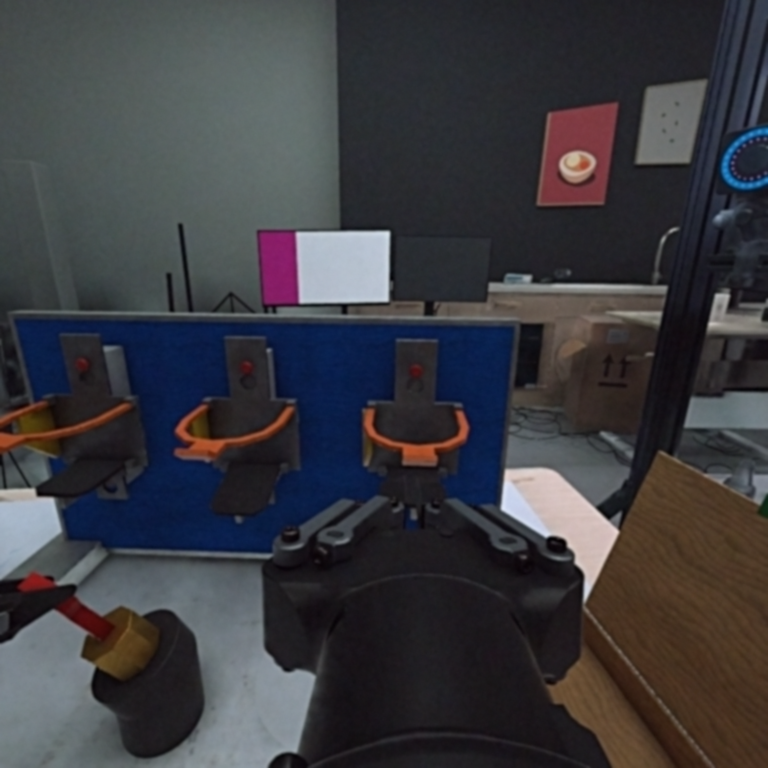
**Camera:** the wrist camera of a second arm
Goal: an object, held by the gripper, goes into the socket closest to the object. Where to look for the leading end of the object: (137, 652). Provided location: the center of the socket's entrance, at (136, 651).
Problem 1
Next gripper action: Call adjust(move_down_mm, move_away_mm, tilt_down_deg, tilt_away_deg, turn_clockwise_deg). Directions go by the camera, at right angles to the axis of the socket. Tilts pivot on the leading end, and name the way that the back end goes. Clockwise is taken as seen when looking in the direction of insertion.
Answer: adjust(0.1, 3.6, -5, 0, 0)

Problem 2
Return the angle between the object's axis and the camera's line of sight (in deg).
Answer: 50.9 deg

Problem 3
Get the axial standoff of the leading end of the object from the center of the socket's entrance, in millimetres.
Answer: 1.8 mm

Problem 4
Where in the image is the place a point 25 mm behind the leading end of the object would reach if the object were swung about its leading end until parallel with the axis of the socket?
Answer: (115, 633)

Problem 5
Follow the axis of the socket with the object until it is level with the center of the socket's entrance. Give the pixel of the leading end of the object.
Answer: (138, 653)

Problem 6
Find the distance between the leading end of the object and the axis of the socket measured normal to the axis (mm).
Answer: 3.6 mm
